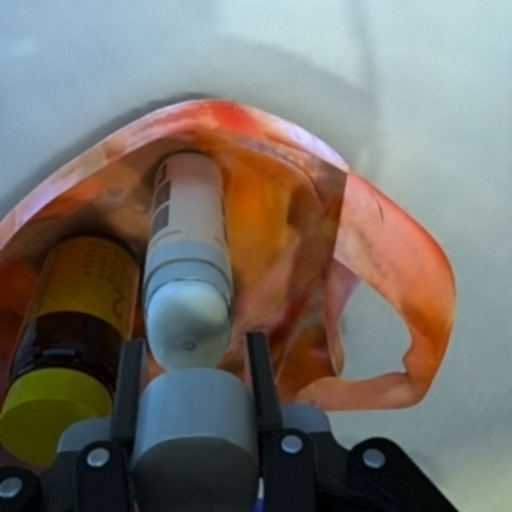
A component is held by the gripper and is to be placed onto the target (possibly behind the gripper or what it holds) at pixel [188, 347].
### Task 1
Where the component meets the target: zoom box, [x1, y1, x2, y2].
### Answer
[60, 222, 350, 512]
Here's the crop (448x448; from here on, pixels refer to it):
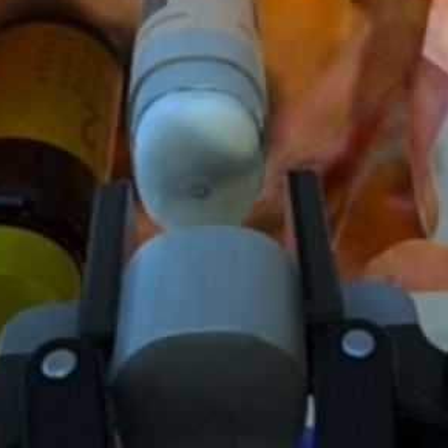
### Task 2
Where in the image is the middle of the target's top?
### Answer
(198, 193)
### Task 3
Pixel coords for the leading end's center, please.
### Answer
(212, 310)
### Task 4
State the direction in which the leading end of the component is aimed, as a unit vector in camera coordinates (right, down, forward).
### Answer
[-0.07, -0.58, 0.81]
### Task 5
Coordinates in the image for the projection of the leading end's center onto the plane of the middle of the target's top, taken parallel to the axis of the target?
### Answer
(212, 187)
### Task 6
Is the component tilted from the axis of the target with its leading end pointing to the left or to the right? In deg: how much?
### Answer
Right, 0.7°
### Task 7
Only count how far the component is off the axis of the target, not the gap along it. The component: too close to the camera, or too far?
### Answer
Too close
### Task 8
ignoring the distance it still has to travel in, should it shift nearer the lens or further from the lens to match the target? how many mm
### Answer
further from the lens, 1.7 mm
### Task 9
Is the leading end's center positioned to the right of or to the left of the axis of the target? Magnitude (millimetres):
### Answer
Right, 2.9 mm
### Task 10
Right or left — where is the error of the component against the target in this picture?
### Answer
Right
